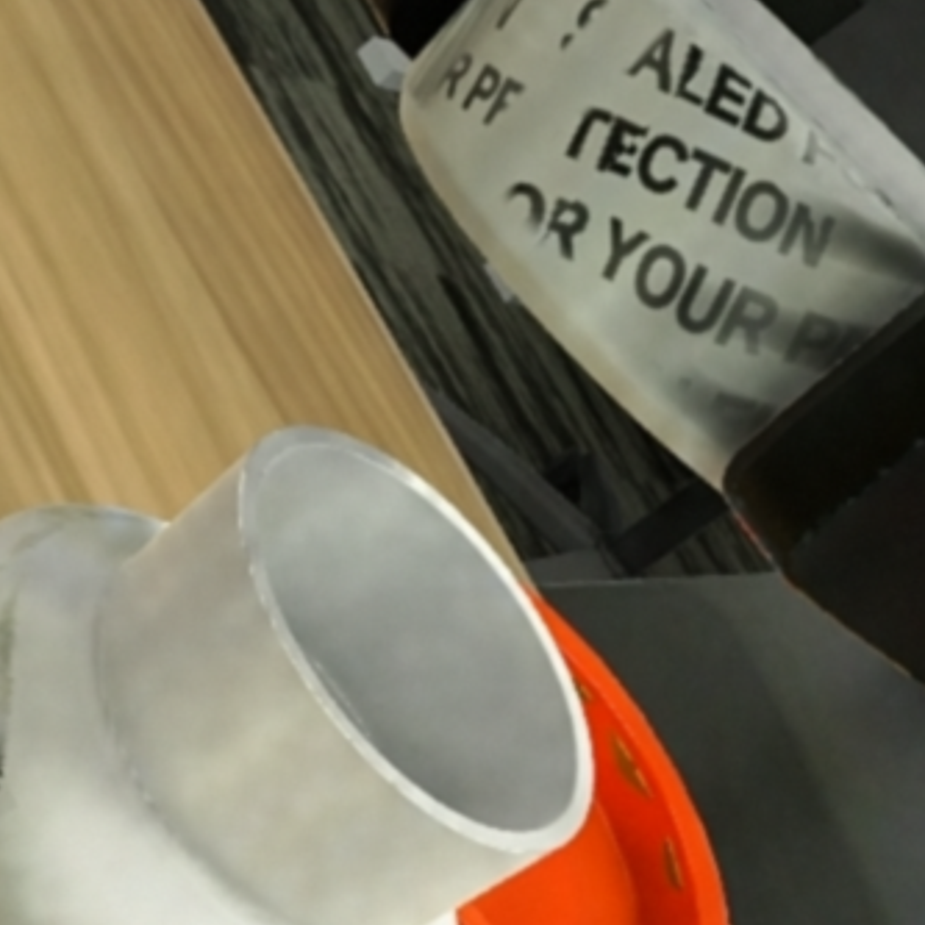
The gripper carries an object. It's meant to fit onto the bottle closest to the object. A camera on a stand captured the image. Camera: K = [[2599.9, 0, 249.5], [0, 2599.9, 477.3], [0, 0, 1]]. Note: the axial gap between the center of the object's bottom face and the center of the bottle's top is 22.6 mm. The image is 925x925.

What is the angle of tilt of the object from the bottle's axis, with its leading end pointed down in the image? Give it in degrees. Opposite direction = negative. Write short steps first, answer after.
Leading end at (626, 324)
10 mm back along its center line: (751, 202)
If it were straight, that would be at (760, 220)
The difference has a component of 20.4 px up in the image
At about 17.69 px/mm, that's 20.4 / 17.69 = 1.2 mm
Its tail end leans asin(1.2 / 10) = 7° that way, so its leading end points down in the image
Answer: 7
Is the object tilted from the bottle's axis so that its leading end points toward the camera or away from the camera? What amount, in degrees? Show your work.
If it were straight, the object would be seen about 71° from end-on
It's seen about 80° from end-on
Its tail end leans 80 - 71 = 9° away from the camera, so its leading end points toward the camera
Answer: toward, 9°
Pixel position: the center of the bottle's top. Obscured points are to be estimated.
(423, 630)
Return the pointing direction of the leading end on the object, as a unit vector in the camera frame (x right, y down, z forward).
[-0.67, 0.68, 0.31]
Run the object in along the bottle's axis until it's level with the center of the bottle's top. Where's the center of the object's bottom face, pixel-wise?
(352, 538)
